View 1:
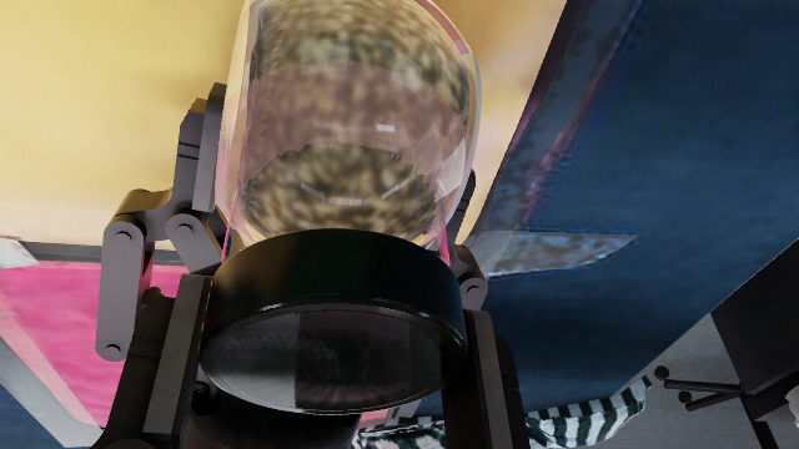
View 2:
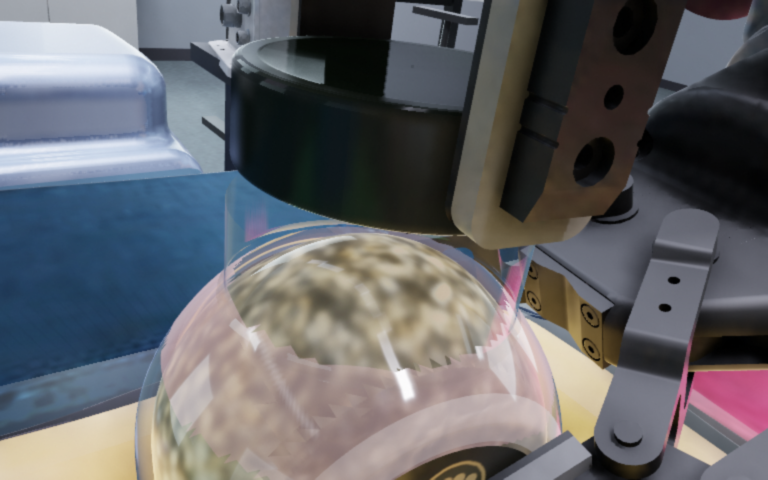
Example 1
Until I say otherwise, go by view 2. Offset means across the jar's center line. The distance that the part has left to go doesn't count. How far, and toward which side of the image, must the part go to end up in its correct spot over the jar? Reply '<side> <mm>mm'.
left 2.2mm
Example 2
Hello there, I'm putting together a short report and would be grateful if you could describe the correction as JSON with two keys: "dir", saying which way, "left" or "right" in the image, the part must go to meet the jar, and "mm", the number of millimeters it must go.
{"dir": "left", "mm": 2.2}
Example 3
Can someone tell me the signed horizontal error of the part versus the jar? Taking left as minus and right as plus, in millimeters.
+2.2 mm
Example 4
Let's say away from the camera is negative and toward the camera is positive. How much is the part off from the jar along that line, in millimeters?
-2.4 mm
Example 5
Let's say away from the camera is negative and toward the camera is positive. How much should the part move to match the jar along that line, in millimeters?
+2.4 mm
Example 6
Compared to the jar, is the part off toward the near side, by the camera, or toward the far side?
Toward the far side, 2.4 mm.
